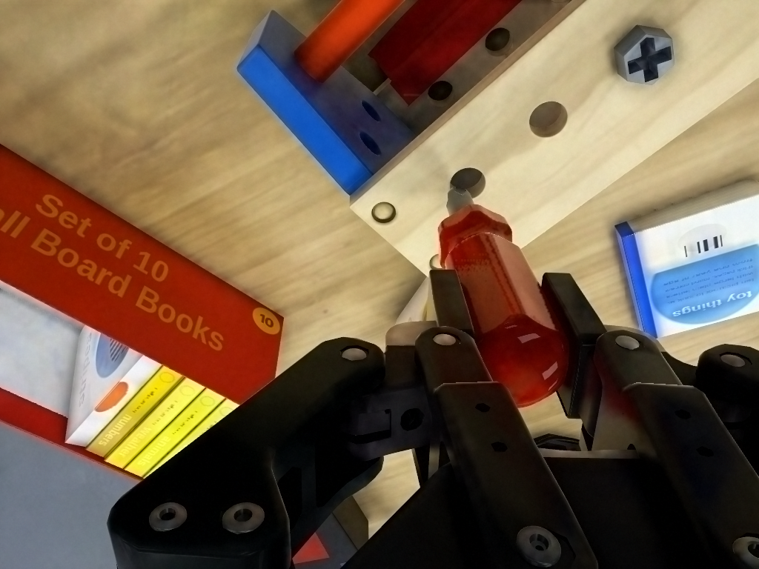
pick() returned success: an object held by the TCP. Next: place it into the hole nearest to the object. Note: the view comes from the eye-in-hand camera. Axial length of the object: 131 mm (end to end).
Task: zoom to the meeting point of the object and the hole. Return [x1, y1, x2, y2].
[390, 150, 500, 260]
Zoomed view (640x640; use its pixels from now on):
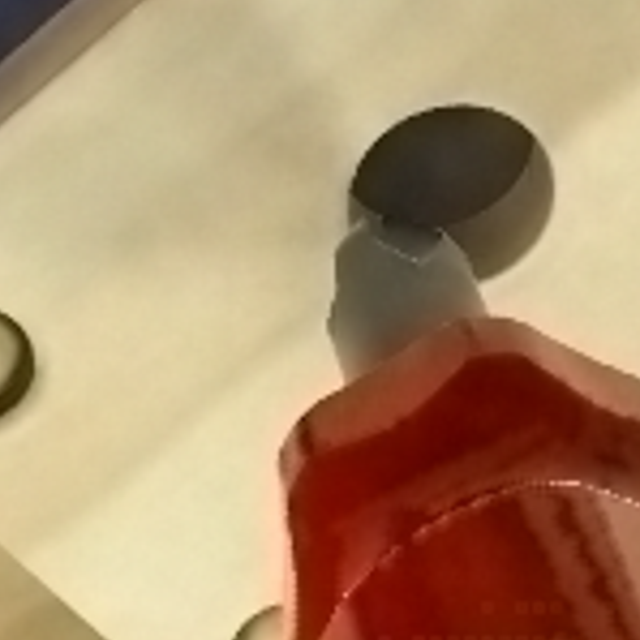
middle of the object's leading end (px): (378, 240)
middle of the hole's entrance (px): (451, 199)
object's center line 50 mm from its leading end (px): (472, 503)
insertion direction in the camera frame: [-0.02, -0.61, 0.80]
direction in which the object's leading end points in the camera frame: [0.00, -0.44, 0.90]
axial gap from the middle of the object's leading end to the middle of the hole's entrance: 6.3 mm
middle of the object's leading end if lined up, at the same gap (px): (463, 242)
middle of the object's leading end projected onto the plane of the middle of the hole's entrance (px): (367, 197)
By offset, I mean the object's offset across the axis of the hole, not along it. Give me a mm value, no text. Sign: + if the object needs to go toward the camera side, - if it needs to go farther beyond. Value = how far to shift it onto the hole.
-2.0
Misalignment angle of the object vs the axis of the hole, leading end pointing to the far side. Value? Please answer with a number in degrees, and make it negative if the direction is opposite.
11
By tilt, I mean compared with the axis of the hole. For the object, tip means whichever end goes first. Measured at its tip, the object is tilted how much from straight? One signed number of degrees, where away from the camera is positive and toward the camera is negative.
+11°
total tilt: 11°
